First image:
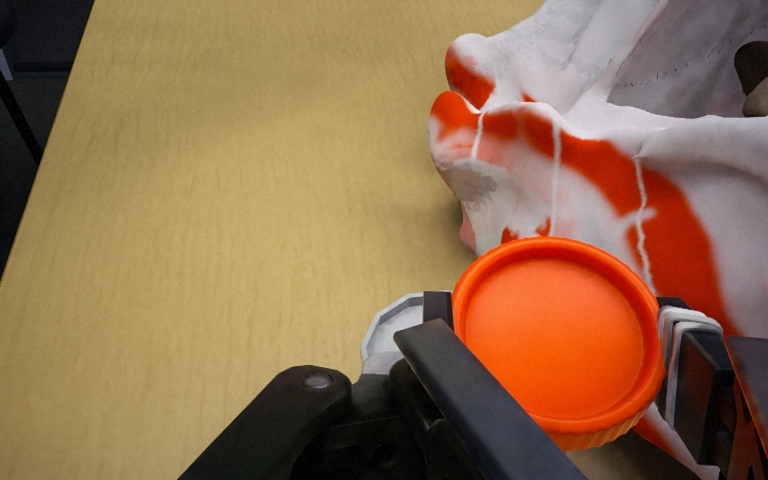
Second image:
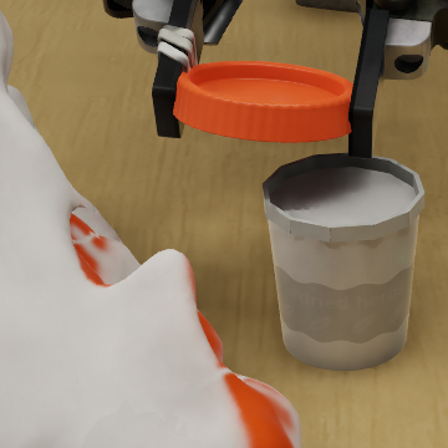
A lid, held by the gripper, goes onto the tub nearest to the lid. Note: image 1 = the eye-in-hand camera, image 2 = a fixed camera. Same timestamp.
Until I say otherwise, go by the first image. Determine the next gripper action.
Swing the lid's rear end 12° away from the camera, pivoting on its lower end. Move the lid 23.6 mm left. Then slide it straight on.
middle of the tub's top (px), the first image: (446, 354)
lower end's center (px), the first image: (549, 344)
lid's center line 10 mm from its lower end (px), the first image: (556, 325)
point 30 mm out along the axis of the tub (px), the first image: (462, 279)
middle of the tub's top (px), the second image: (342, 188)
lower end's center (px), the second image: (265, 117)
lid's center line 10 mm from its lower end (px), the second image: (267, 82)
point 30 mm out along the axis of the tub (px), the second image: (341, 88)
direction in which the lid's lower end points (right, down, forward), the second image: [-0.08, 0.93, 0.35]
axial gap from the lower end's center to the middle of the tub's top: 17.4 mm
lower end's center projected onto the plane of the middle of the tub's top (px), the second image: (267, 172)
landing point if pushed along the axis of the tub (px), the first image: (533, 385)
